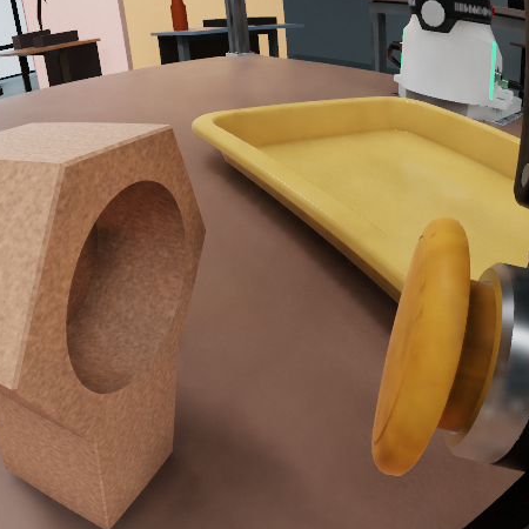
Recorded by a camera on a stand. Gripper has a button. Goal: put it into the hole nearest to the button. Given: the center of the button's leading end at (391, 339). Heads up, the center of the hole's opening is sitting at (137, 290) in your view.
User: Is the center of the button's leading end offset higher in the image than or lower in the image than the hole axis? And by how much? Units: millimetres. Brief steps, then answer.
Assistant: Leading end at (391, 339), hole at (137, 290)
Gap along the axis ≈ 48.9 mm
Pushed straight in, it lands at (129, 274)
Its miss has a component of 13.4 px toward the top of the picture
Scale that way ≈ 5.1 px/mm
Offset = 13.4 / 5.1 = 2.6 mm
Answer: Higher, 2.6 mm
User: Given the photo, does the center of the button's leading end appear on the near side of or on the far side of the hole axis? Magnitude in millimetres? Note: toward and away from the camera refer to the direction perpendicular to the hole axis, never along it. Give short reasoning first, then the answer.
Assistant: Leading end at (391, 339), hole at (137, 290)
Gap along the axis ≈ 48.9 mm
Pushed straight in, it lands at (129, 274)
Its miss has a component of 11.6 px to the near side
Scale that way ≈ 2.48 px/mm
Offset = 11.6 / 2.48 = 4.7 mm
Answer: Near side, 4.7 mm
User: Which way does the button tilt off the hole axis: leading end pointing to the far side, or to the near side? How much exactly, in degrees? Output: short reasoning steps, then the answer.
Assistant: If it were straight, the button would be seen about 95° from end-on
It's seen about 94° from end-on
Its rear end leans 95 - 94 = 1° to the near side, so its leading end points to the far side
Answer: Far side, 1°
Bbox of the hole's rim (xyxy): [66, 180, 185, 393]
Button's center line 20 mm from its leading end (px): (502, 364)
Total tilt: 1°
